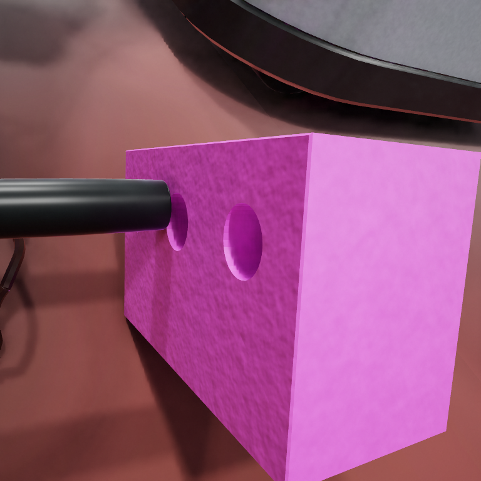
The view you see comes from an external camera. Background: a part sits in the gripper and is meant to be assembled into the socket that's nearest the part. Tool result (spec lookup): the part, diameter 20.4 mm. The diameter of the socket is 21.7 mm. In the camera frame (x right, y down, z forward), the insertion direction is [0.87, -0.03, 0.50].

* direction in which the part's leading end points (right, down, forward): [0.89, -0.06, 0.46]
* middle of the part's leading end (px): (164, 204)
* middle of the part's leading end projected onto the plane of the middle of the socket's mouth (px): (165, 204)
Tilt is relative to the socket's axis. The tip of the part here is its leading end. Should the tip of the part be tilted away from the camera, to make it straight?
Yes
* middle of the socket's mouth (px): (176, 221)
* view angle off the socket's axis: 68.4°
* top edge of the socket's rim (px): (176, 192)
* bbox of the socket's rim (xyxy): [166, 192, 188, 251]
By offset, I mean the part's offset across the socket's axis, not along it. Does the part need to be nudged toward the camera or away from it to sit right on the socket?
Toward it
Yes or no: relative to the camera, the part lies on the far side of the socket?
Yes
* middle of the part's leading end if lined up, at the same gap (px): (174, 221)
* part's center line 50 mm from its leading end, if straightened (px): (22, 203)
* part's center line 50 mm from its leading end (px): (22, 208)
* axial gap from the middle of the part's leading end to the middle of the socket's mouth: 1 mm
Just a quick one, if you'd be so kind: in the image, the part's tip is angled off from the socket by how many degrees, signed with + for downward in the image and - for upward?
-2.0°
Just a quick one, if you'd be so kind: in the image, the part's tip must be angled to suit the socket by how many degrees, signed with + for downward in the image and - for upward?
+2.0°
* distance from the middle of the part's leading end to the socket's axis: 13 mm
